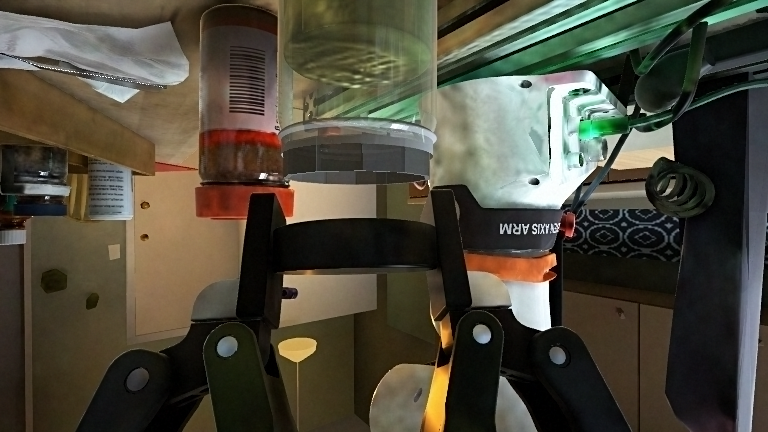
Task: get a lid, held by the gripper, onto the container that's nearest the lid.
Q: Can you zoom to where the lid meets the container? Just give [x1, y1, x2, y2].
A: [260, 100, 500, 340]
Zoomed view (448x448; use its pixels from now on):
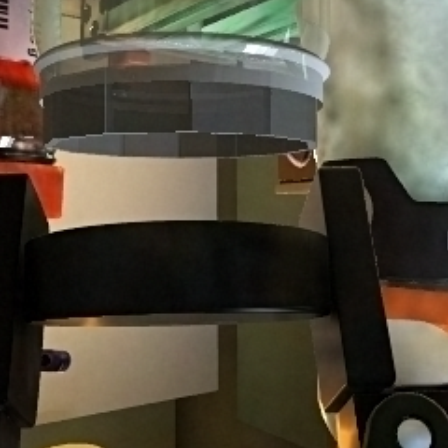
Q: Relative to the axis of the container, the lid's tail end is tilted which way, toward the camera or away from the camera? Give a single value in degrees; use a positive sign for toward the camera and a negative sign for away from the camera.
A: +11
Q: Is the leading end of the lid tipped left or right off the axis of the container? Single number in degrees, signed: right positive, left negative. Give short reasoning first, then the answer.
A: Leading end at (179, 246)
10 mm back along its center line: (180, 305)
If it were straight, that would be at (180, 305)
The difference has a component of 0.7 px right
At about 5.94 px/mm, that's 0.7 / 5.94 = 0.1 mm
Its tail end leans asin(0.1 / 10) = 1° that way, so its leading end points left
=> -1
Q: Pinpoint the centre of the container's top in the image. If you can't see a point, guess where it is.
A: (182, 147)
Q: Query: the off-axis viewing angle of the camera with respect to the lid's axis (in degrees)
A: 82
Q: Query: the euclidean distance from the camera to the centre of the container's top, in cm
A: 11.1 cm
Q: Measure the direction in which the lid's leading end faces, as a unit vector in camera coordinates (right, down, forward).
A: [-0.03, -0.98, 0.18]
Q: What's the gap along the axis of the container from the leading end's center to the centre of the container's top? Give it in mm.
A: 16.4 mm
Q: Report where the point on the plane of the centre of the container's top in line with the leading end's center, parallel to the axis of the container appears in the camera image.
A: (179, 149)
